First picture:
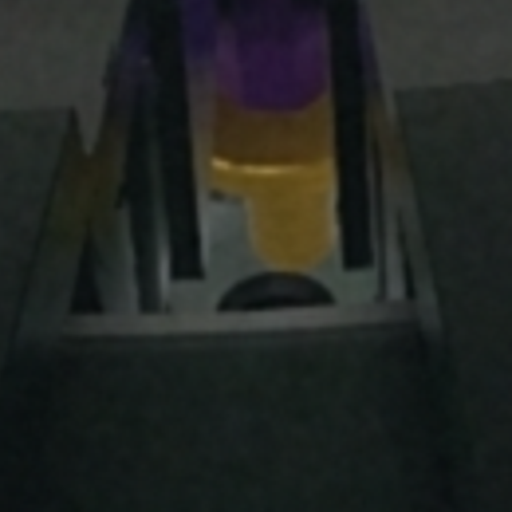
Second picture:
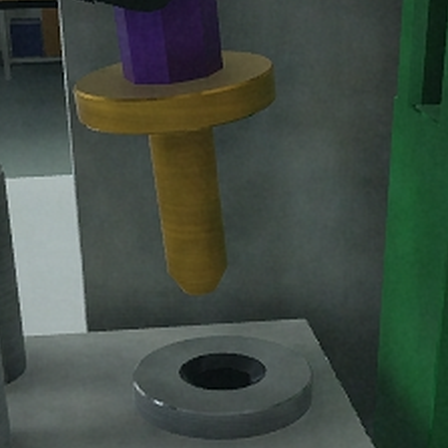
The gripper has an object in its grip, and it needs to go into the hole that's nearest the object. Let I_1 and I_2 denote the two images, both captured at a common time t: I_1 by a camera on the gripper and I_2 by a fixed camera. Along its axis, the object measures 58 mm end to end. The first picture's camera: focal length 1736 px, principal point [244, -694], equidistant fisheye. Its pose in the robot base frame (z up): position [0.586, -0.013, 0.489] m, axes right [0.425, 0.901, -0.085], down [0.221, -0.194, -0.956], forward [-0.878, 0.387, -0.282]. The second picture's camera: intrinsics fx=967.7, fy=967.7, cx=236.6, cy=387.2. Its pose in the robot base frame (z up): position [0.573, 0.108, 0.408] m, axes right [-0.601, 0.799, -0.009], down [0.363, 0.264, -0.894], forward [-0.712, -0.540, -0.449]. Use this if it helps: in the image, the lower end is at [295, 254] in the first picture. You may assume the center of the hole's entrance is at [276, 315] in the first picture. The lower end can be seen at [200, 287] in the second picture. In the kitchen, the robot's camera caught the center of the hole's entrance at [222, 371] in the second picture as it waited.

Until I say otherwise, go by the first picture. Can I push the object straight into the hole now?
Not yet. Tilt the object's rear end 6 deg away from the camera, pivoting on its lower end. Shift the object 2.6 mm left and 4.7 mm away from the camera. Then push it straight in.
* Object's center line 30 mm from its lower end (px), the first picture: [275, 46]
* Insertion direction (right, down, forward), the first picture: [0.08, 0.96, 0.28]
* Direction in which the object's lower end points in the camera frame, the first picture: [0.07, 0.92, 0.38]
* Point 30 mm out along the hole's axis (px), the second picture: [219, 163]
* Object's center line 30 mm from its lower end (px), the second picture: [171, 55]
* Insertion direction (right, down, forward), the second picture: [0.01, 0.89, 0.45]
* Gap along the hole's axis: 14.5 mm
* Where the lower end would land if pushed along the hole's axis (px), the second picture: [203, 385]
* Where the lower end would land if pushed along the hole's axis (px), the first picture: [305, 346]
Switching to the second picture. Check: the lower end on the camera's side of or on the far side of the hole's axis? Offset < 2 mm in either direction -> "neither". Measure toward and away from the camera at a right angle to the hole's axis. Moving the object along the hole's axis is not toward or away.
Camera's side
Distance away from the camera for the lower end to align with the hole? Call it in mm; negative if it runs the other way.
+4.5
